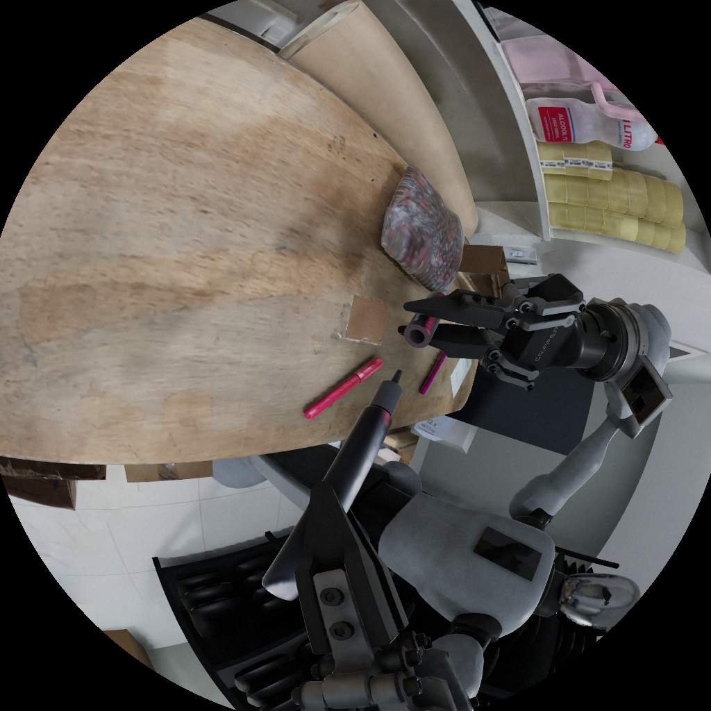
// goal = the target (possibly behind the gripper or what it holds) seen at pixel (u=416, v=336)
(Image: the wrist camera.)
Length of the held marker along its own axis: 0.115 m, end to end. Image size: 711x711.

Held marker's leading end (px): [399, 371]
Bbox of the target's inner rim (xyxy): [409, 329, 424, 343]
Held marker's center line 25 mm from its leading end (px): [381, 408]
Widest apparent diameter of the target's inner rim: 16 px
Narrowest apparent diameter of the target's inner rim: 13 px
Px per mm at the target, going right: 1.8
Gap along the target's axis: 20.5 mm
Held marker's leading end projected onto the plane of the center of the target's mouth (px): [412, 348]
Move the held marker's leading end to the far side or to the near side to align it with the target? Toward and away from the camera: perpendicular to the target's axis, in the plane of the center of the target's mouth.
Near side
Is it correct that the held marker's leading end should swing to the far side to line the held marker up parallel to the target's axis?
Yes
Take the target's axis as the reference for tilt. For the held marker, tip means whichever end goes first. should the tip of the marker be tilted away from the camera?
yes
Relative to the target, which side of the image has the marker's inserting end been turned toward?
Left
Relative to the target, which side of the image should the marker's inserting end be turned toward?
Right
